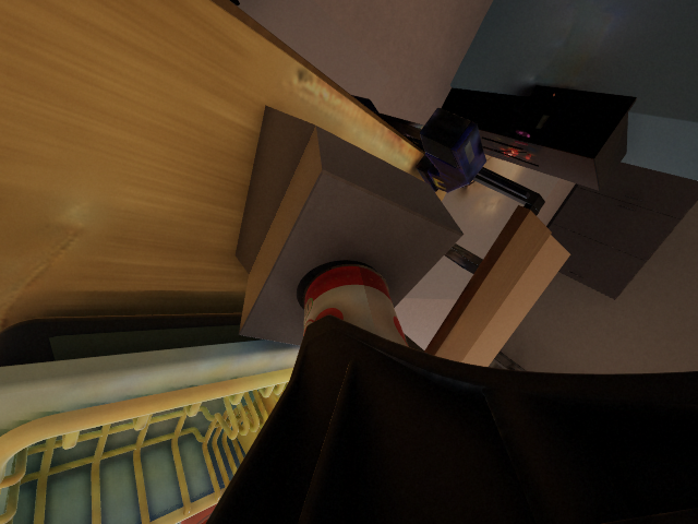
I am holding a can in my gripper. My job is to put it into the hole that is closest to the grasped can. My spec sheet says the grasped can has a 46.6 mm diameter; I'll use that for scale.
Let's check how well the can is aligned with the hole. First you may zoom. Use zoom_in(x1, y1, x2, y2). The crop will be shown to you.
zoom_in(280, 180, 480, 380)
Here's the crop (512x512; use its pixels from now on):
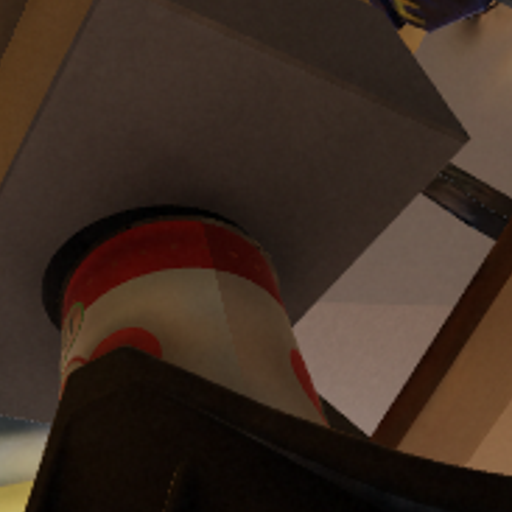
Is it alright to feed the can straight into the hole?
Not yet. Swing the can's rear end 9° away from the camera, pivoting on its leading end. Shift the can 3 mm left and 1 mm toward the camera. Then push it straight in.
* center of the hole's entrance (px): [155, 289]
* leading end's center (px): [170, 307]
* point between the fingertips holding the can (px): [185, 434]
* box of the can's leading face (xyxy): [58, 214, 280, 386]
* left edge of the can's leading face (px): [59, 325]
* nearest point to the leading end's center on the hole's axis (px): [158, 307]
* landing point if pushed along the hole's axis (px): [167, 288]
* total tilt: 9°
